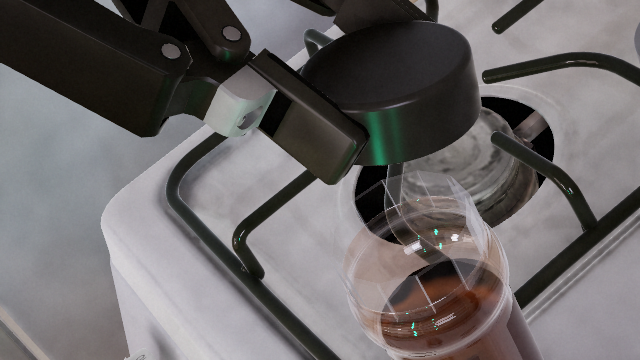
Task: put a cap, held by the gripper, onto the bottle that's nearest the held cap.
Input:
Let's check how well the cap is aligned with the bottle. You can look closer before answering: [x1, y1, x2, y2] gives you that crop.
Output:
[260, 0, 610, 350]
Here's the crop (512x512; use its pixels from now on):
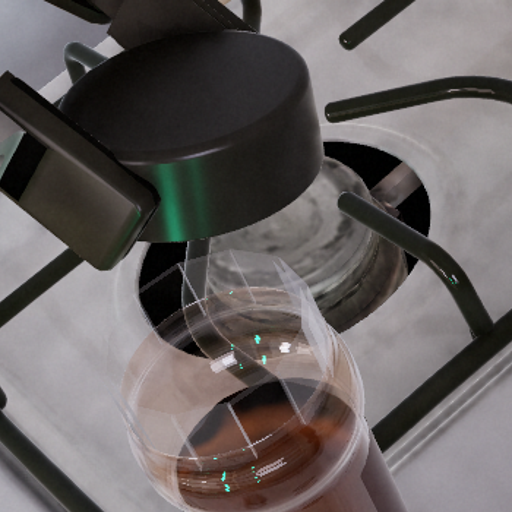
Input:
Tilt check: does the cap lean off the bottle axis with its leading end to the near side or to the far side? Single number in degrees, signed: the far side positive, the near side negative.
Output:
-5
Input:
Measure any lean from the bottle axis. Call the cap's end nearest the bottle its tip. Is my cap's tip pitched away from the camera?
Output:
No.
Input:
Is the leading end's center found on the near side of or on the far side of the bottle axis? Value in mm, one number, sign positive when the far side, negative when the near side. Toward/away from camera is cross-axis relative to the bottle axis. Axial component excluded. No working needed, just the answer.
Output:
22
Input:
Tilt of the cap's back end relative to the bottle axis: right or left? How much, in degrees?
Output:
12° right
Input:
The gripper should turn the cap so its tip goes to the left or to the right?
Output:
So the tip goes to the right.
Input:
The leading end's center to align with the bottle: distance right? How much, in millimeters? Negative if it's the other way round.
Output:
-14
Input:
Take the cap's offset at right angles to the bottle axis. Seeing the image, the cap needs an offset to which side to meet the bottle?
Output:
The left
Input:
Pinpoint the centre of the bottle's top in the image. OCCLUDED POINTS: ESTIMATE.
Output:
(201, 331)
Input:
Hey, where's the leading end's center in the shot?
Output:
(197, 171)
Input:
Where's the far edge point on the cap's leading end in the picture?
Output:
(165, 118)
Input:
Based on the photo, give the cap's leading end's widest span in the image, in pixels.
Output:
254
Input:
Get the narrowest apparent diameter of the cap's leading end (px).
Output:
127
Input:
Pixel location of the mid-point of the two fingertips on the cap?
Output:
(212, 175)
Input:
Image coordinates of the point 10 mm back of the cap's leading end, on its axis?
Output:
(188, 128)
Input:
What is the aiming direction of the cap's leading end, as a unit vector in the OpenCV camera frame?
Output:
[0.22, 0.81, 0.54]
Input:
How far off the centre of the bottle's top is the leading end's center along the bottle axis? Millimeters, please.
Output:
18 mm
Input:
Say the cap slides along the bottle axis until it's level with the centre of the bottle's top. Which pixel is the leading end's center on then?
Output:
(229, 235)
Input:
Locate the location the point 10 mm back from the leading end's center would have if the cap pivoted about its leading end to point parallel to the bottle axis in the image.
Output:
(179, 134)
